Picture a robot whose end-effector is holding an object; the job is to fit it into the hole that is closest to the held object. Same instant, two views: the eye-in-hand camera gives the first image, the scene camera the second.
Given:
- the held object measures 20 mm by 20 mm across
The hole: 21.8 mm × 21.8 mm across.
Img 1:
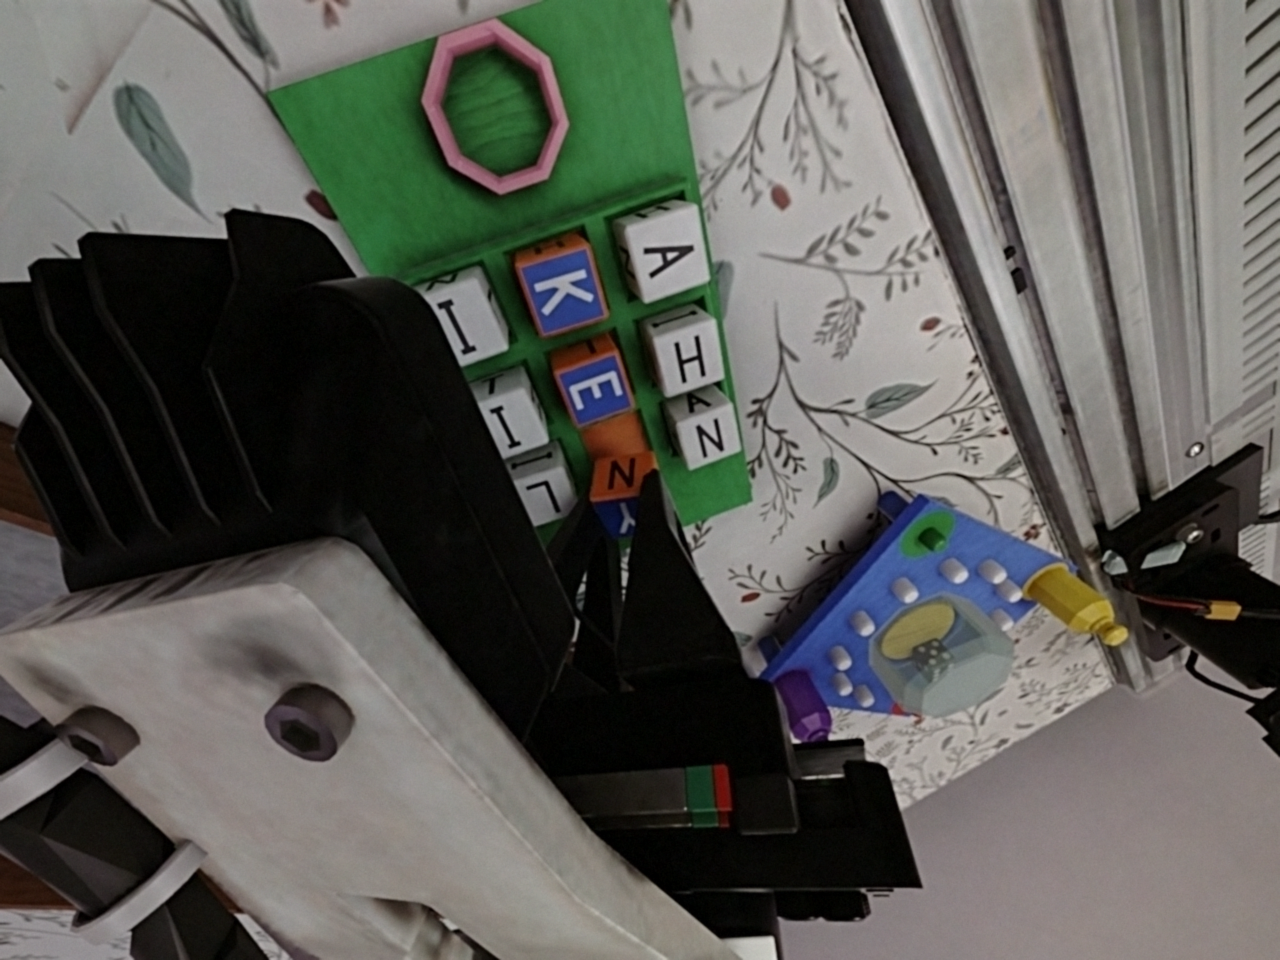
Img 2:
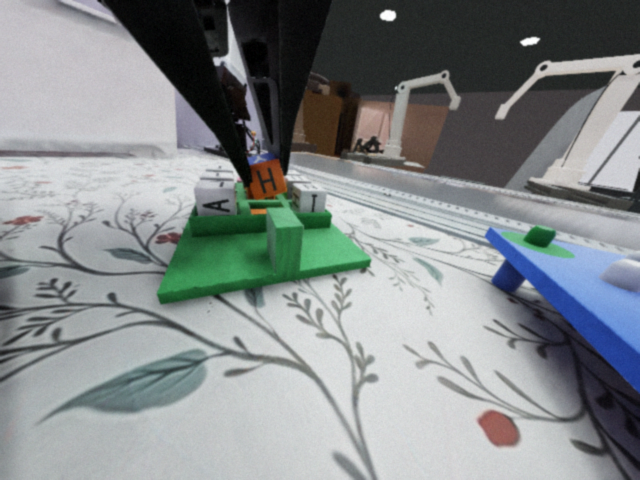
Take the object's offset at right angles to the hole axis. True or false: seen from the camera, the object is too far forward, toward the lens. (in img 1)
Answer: False
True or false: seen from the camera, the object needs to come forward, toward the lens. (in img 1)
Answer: True
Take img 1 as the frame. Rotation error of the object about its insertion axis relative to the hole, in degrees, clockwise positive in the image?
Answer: +2
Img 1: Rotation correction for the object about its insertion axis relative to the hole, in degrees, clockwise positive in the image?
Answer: -2
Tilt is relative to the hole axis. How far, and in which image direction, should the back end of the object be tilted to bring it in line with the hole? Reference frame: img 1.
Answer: 18° to the right
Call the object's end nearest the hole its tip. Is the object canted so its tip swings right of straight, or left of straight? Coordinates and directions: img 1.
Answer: Right
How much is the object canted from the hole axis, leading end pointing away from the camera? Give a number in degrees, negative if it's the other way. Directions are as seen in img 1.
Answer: -5
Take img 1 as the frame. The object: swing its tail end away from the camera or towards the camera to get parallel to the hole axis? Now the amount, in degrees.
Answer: Towards, 5°
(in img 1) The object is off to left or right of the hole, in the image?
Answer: Right
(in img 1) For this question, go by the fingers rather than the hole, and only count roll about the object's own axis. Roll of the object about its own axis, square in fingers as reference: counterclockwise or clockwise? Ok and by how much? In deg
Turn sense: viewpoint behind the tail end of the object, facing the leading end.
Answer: Clockwise, 8°
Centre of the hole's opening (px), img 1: [618, 448]
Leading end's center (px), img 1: [631, 475]
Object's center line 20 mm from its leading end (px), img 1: [627, 517]
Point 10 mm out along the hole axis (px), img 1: [623, 461]
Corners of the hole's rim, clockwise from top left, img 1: [576, 432], [640, 408], [656, 462], [597, 484]
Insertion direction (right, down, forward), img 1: [-0.23, -0.53, 0.82]
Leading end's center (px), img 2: [269, 190]
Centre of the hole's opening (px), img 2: [267, 207]
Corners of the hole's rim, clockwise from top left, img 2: [247, 202], [280, 201], [288, 212], [250, 214]
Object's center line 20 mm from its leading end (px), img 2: [259, 158]
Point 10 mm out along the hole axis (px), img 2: [267, 193]
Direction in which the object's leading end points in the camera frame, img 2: [0.13, 0.76, 0.63]
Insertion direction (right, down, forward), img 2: [-0.12, 0.88, 0.47]
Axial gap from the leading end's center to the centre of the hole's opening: 13 mm
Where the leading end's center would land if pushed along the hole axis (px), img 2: [269, 209]
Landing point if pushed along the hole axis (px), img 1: [623, 457]
